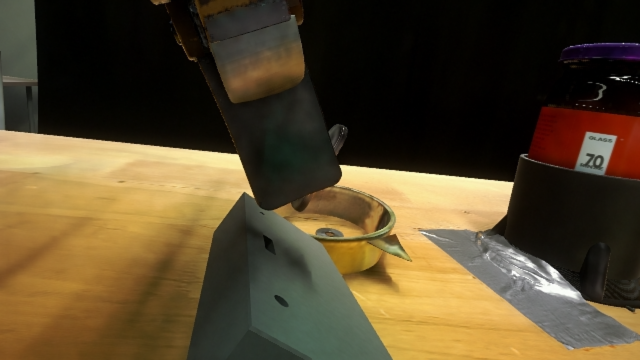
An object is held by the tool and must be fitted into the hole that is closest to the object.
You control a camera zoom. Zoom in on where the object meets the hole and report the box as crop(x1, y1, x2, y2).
crop(210, 110, 400, 300)
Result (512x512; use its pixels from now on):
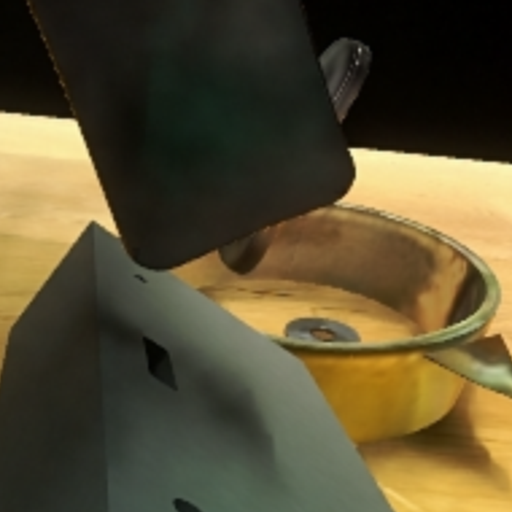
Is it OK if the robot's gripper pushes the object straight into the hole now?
Not yet. Tilt the object's rear end 7° right and 3° farther from the camera, pivoting on its leading end. Roll it 6° clockwise, as seen from its rear end. Then slide it straight in.
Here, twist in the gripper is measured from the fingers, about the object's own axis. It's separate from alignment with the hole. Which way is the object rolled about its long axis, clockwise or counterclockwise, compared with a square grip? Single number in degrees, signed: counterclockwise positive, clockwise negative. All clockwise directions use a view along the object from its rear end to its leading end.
+3
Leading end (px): (228, 266)
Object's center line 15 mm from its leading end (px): (302, 137)
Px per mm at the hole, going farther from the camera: 2.5
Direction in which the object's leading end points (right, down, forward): [-0.49, 0.87, 0.07]
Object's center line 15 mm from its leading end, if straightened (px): (317, 147)
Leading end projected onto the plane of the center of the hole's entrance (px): (157, 361)
